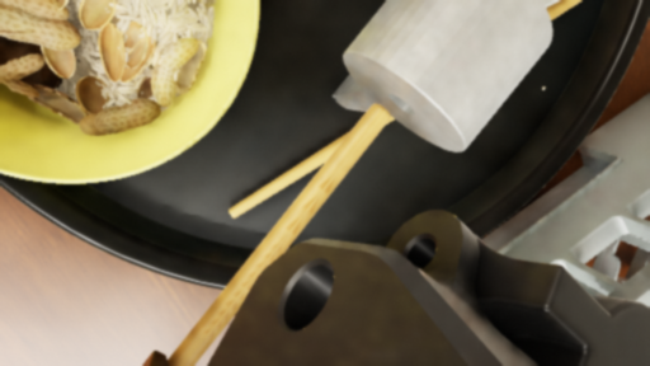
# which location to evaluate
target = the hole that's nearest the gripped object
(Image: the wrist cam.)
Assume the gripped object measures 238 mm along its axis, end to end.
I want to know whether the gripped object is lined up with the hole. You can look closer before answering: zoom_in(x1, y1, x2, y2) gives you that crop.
zoom_in(310, 40, 450, 180)
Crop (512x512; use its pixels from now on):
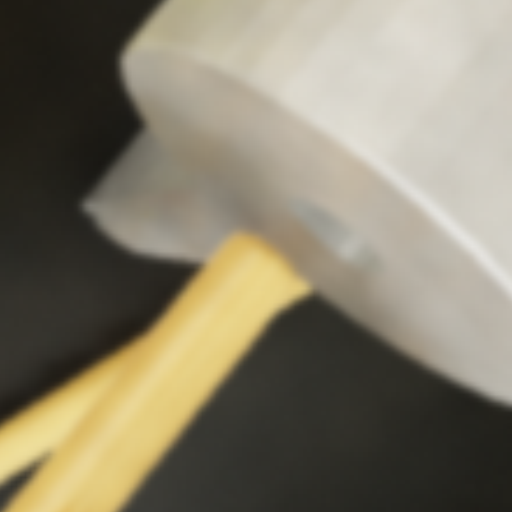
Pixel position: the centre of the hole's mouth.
(336, 236)
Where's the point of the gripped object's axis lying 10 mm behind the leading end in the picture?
(195, 343)
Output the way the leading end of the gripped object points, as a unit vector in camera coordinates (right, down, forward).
[0.62, -0.78, 0.01]
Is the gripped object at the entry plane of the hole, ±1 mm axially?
No
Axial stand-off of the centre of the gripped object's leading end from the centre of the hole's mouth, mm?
5.6 mm
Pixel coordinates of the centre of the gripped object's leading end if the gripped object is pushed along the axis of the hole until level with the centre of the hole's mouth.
(311, 201)
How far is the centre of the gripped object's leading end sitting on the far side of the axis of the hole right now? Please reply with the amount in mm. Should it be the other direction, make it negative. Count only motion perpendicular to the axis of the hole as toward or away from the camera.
-4.1
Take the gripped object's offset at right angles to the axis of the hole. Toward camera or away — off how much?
4.1 mm toward the camera.
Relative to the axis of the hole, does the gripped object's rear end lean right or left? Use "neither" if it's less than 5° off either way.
neither
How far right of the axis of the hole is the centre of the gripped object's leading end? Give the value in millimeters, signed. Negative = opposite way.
-3.6
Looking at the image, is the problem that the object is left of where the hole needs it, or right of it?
It's left of it.
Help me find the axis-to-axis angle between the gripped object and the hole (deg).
1
